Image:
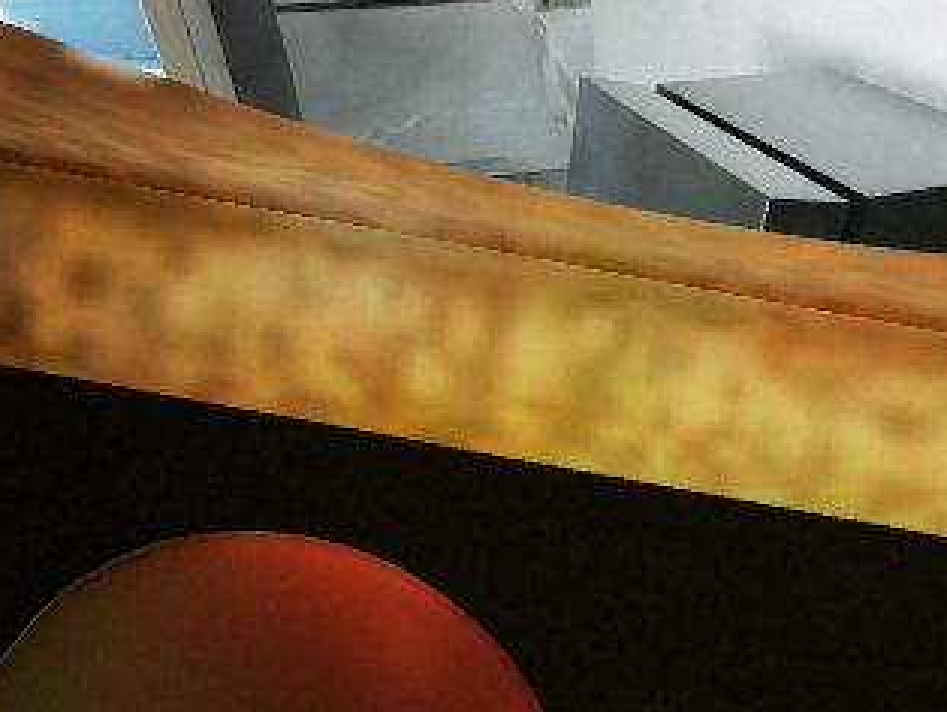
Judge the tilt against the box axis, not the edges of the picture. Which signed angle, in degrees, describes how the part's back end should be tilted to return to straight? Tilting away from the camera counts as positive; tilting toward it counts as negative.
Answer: +6°

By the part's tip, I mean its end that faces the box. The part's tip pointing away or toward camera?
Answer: away

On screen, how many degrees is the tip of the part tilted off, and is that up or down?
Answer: 9°, down
